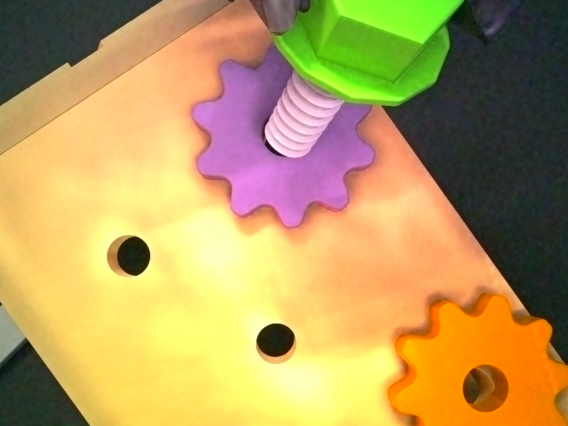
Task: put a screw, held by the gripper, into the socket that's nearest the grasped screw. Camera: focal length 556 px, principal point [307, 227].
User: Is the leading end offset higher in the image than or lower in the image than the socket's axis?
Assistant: Lower
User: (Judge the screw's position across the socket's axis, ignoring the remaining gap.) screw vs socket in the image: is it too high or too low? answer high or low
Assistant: low
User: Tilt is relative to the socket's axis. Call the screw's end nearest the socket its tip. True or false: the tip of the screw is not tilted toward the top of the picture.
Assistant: True
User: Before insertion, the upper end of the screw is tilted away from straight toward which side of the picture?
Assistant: Right
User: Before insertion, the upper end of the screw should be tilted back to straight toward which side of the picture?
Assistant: Left
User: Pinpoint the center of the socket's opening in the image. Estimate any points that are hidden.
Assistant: [285, 133]
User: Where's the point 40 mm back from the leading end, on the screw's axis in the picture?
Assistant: [341, 41]
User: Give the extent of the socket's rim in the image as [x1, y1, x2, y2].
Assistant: [262, 110, 308, 156]
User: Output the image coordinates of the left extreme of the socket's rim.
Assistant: [261, 133]
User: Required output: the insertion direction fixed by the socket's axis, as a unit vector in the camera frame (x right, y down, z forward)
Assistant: [-0.08, 0.05, 1.00]
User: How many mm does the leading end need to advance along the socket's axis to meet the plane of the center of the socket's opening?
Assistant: Can't tell exactly when looking along the axis: probably 11 to 28 mm. A look from the side would help.
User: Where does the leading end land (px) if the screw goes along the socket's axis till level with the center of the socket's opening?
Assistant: [281, 151]
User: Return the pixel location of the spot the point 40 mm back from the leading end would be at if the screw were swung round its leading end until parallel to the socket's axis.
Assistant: [292, 92]
